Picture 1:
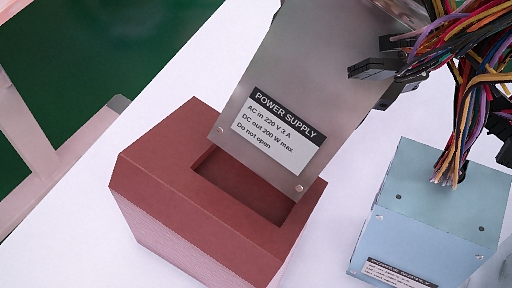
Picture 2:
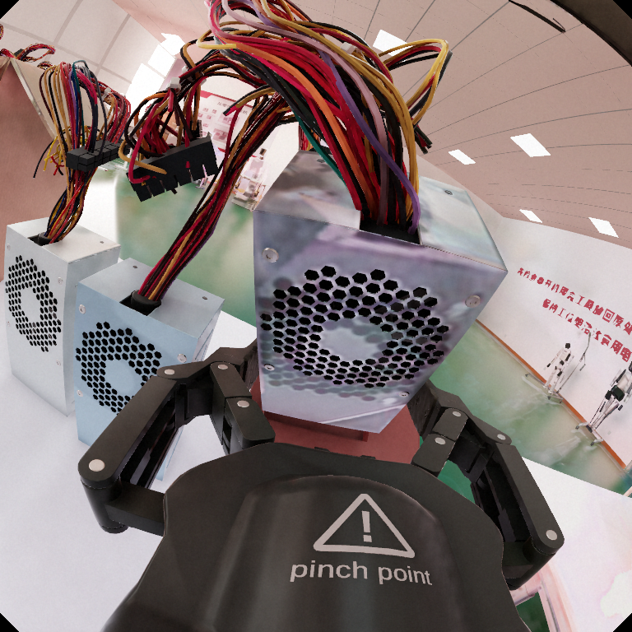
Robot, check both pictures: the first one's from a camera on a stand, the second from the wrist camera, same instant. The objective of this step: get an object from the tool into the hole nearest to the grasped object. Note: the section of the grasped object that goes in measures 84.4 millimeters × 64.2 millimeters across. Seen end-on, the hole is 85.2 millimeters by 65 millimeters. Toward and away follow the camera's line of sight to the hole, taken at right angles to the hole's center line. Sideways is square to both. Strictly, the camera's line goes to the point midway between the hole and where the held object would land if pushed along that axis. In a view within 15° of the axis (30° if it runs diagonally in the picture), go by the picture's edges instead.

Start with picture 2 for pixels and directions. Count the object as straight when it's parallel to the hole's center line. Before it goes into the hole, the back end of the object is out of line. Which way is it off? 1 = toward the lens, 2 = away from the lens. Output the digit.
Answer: 1

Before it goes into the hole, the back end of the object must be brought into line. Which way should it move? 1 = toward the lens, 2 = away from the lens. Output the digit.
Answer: 2

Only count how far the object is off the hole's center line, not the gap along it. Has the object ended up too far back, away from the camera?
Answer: No

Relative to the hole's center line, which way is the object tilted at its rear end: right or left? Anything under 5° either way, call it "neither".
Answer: neither

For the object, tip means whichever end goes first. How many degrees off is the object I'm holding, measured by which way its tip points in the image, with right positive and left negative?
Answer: 3°
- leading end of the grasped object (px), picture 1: (266, 151)
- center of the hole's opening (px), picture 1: (251, 176)
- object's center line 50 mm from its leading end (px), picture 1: (298, 105)
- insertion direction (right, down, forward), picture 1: [-0.38, 0.71, 0.60]
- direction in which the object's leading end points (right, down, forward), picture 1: [-0.46, 0.70, 0.55]
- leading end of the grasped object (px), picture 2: (328, 383)
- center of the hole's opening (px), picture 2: (322, 395)
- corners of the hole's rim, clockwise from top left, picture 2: (281, 351), (373, 375), (368, 442), (261, 417)
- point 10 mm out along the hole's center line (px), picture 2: (324, 389)
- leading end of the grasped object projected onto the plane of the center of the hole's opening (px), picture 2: (320, 399)
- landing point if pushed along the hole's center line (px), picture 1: (253, 174)

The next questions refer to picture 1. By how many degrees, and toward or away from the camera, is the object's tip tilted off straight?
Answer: 3 degrees, toward the camera.

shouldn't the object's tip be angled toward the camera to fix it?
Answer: no
